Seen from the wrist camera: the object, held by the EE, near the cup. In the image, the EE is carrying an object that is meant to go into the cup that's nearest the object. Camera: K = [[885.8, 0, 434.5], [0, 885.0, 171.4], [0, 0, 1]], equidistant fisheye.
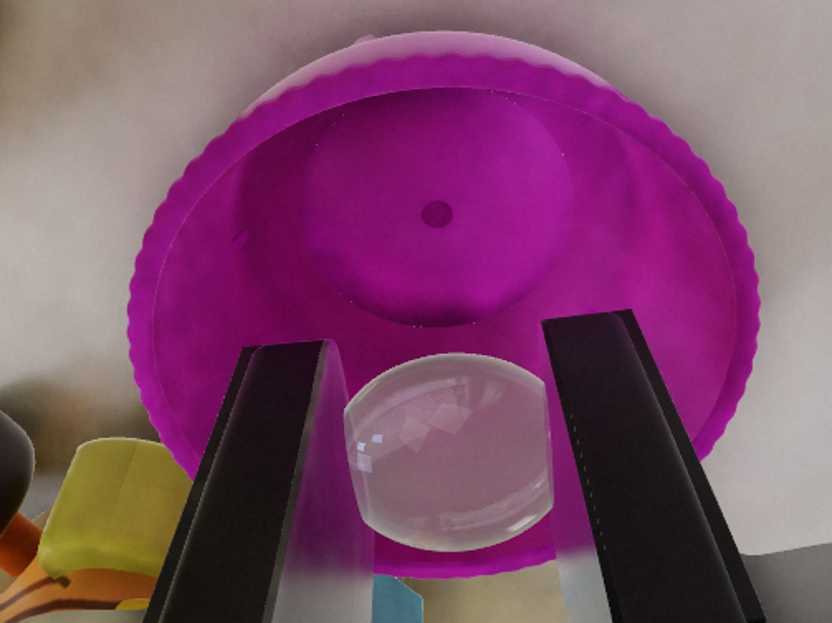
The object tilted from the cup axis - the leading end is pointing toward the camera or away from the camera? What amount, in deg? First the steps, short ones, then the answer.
Leading end at [453, 438]
10 mm back along its center line: [455, 518]
If it were straight, that would be at [459, 524]
The difference has a component of 6.2 px toward the camera
At about 8.97 px/mm, that's 6.2 / 8.97 = 0.7 mm
Its tail end leans asin(0.7 / 10) = 4° that way, so its leading end points away from the camera
Answer: Away, 4°

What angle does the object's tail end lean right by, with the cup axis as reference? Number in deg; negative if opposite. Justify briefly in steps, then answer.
Leading end at [453, 438]
10 mm back along its center line: [455, 518]
If it were straight, that would be at [459, 524]
The difference has a component of 3.6 px left
At about 13.48 px/mm, that's 3.6 / 13.48 = 0.3 mm
Its tail end leans asin(0.3 / 10) = 2° that way, so its leading end points right
Answer: -2
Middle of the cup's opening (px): [448, 375]
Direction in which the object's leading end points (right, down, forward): [0.00, -0.35, 0.94]
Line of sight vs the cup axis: 37°

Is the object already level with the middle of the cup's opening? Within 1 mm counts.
No
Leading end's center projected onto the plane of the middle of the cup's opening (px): [448, 378]
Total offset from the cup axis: 0.4 mm
